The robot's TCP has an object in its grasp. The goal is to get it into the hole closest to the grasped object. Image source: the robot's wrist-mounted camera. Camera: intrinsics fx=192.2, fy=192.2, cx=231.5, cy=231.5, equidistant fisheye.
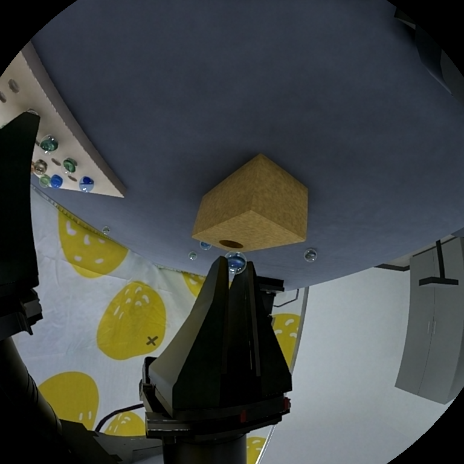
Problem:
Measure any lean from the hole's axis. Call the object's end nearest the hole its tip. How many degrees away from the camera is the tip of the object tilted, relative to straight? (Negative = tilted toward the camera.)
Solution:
24°
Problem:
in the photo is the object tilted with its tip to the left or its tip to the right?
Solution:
left
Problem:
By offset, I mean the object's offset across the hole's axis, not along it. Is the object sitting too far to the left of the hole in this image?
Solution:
No
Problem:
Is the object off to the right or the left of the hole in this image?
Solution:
The right
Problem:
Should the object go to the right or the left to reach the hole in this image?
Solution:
The left
